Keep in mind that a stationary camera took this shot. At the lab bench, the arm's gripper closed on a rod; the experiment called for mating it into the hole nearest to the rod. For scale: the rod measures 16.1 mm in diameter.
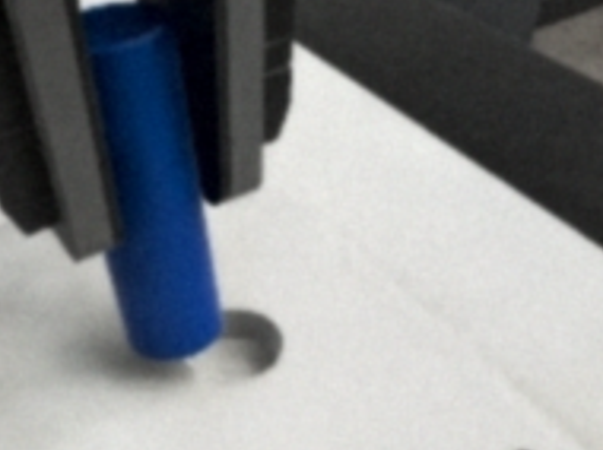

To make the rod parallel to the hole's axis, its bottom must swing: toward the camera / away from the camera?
Away
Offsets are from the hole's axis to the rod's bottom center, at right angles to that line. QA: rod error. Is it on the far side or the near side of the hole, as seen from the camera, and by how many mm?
Near side, 1.5 mm
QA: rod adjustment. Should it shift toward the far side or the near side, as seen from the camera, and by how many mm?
Far side, 1.5 mm
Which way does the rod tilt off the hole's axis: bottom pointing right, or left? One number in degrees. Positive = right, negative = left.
4
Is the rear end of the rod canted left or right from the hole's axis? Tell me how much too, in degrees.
Left, 4°
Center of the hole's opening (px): (232, 342)
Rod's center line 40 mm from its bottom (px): (122, 95)
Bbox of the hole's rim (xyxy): [182, 309, 281, 379]
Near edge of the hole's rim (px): (236, 379)
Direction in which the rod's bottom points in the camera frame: [0.12, 0.72, 0.69]
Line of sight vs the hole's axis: 46°
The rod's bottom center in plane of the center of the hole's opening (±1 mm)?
No
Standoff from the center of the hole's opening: 5.6 mm
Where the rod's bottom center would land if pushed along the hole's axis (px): (178, 354)
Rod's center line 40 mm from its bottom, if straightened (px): (146, 105)
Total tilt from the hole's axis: 7°
